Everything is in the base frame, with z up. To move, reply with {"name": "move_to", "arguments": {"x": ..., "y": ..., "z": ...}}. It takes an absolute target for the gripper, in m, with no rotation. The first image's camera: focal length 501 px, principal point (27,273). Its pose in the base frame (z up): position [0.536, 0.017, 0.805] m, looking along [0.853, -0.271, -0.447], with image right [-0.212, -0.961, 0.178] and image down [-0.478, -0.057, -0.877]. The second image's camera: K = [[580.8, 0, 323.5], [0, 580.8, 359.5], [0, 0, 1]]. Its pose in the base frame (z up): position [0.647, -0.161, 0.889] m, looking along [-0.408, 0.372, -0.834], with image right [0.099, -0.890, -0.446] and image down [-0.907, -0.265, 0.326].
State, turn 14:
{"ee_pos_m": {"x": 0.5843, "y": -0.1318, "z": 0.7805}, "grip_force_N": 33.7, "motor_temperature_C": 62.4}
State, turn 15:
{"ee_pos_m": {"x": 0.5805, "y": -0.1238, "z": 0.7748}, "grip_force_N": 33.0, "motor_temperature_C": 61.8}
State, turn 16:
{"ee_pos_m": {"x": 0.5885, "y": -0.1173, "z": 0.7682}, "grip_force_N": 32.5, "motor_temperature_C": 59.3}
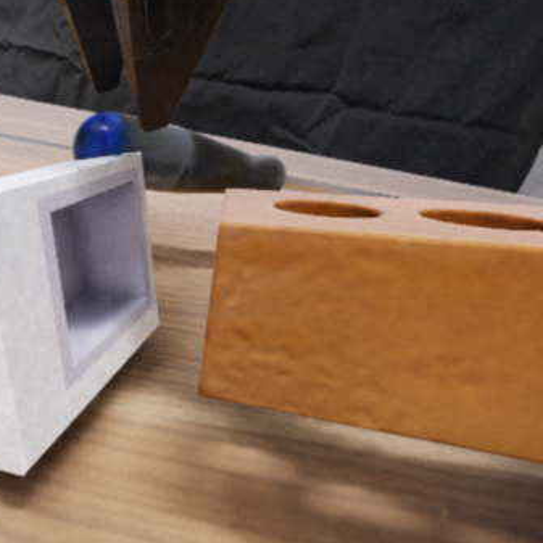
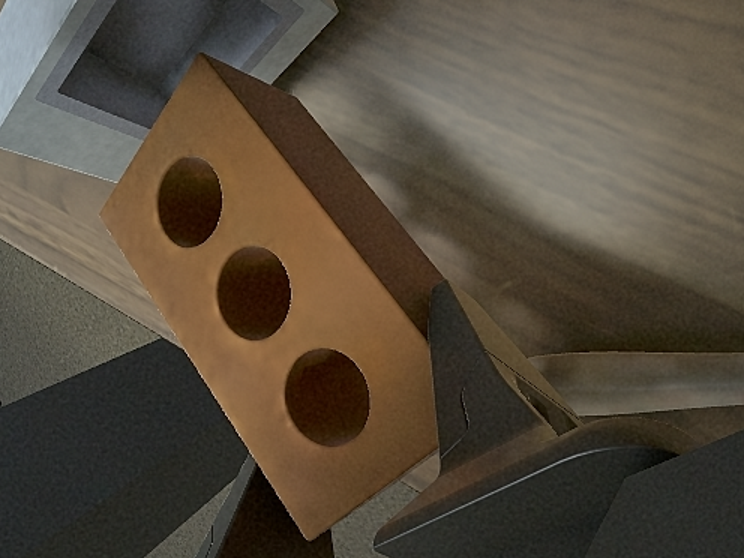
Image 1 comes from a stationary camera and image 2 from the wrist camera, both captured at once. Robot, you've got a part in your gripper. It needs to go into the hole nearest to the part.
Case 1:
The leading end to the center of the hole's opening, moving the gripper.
{"name": "move_to", "arguments": {"x": 0.6119, "y": -0.1003, "z": 0.7589}}

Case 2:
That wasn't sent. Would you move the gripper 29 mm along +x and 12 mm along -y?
{"name": "move_to", "arguments": {"x": 0.6175, "y": -0.1293, "z": 0.7682}}

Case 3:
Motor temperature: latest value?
59.3 C

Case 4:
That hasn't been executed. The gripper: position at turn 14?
{"x": 0.5843, "y": -0.1318, "z": 0.7805}
